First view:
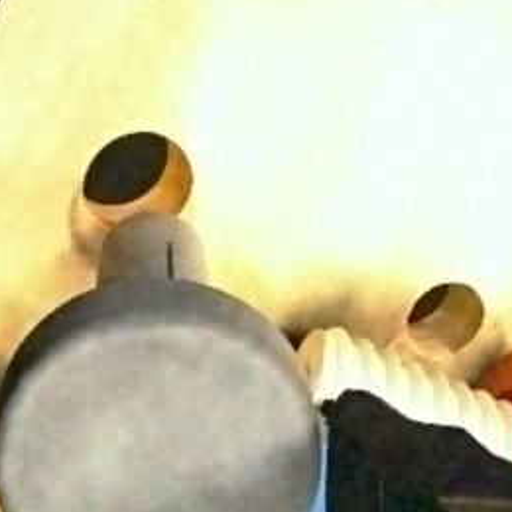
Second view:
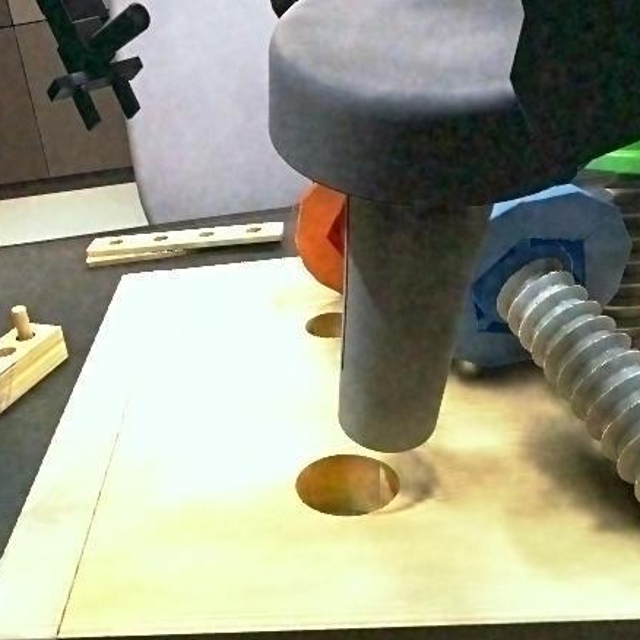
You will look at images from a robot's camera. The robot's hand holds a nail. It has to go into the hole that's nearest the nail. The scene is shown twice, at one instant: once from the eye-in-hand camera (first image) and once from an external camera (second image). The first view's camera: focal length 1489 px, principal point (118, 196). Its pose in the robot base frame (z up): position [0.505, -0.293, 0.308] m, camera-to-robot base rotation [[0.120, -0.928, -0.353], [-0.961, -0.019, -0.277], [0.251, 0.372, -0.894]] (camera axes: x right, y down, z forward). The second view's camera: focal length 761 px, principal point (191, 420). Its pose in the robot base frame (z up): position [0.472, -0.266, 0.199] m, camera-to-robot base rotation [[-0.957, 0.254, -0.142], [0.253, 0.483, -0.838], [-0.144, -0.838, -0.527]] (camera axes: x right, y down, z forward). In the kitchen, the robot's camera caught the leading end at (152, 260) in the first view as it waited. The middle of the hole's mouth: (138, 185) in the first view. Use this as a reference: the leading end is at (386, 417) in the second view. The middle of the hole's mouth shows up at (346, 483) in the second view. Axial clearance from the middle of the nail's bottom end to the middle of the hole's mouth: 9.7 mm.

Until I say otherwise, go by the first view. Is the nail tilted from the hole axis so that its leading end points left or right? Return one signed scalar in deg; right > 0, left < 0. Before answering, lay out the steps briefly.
Leading end at (152, 260)
50 mm back along its center line: (155, 446)
If it were straight, that would be at (286, 462)
The difference has a component of 126.9 px left
At about 9.57 px/mm, that's 126.9 / 9.57 = 13.3 mm
Its rear end leans asin(13.3 / 50) = 15° that way, so its leading end points right
Answer: +15
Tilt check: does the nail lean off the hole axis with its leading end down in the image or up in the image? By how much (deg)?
down, 3 degrees
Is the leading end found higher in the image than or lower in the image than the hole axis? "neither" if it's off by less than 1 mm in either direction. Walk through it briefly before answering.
Leading end at (152, 260), hole at (138, 185)
Gap along the axis ≈ 9.7 mm
Pushed straight in, it lands at (133, 231)
Its miss has a component of 45.0 px down in the image
Scale that way ≈ 6.75 px/mm
Offset = 45.0 / 6.75 = 6.7 mm
Answer: lower
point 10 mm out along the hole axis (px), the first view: (158, 213)
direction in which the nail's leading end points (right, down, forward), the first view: [0.02, -0.33, 0.94]
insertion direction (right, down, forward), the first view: [-0.25, -0.37, 0.89]
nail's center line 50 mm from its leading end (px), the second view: (435, 73)
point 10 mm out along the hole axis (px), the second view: (344, 428)
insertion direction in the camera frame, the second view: [0.14, 0.84, 0.53]
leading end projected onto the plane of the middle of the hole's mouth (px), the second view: (386, 470)
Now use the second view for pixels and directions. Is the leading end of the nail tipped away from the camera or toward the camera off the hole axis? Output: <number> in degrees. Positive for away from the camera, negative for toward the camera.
+15
